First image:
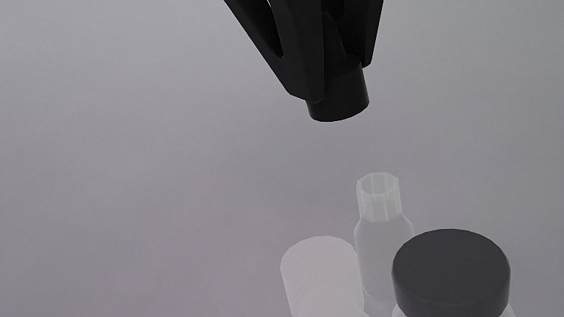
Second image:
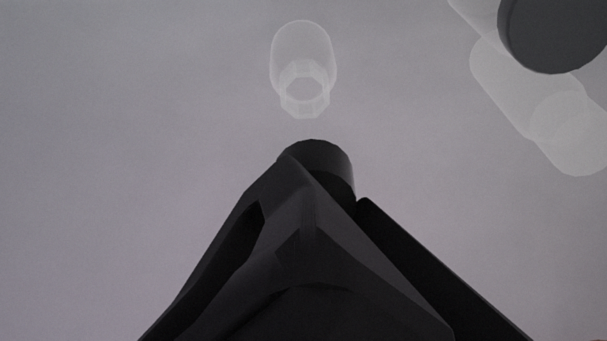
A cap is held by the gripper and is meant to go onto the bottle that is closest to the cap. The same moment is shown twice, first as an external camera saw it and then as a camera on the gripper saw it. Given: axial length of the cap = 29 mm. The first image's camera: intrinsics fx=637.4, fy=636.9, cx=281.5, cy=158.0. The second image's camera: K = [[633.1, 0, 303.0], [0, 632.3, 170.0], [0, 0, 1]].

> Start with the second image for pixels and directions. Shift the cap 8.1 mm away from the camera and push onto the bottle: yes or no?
No. That move goes the wrong way. Swing the cap's rear end 6° towards the camera, pivoting on its leading end. Move the cap 8.1 mm towards the camera. Then slide it straight on.
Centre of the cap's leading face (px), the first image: (339, 107)
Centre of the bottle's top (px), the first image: (376, 184)
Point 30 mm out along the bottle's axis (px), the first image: (366, 101)
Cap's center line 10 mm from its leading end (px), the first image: (331, 77)
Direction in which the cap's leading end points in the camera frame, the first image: [0.27, 0.84, 0.47]
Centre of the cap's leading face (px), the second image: (312, 173)
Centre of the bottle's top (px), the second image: (305, 96)
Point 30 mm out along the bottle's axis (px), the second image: (308, 143)
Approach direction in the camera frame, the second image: [-0.02, -0.46, 0.89]
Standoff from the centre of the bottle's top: 29.0 mm
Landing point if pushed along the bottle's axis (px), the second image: (309, 124)
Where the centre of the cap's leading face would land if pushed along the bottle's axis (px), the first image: (351, 186)
